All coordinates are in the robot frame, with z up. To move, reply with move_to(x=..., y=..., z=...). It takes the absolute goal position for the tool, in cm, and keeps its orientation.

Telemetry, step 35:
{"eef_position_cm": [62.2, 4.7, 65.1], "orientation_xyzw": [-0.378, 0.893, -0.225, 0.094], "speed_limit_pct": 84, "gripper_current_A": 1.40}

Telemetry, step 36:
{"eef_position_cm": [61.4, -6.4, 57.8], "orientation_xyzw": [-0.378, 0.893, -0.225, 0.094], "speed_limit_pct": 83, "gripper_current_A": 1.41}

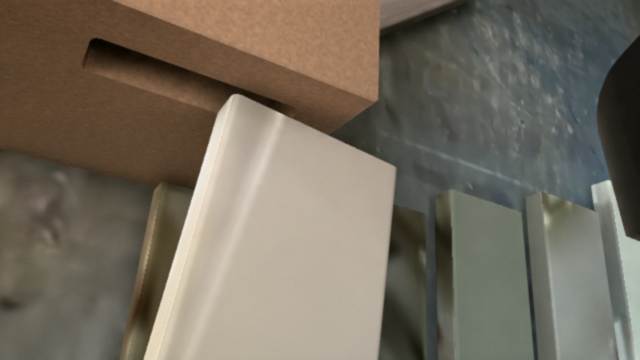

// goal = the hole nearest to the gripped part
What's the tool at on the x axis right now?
61.4 cm
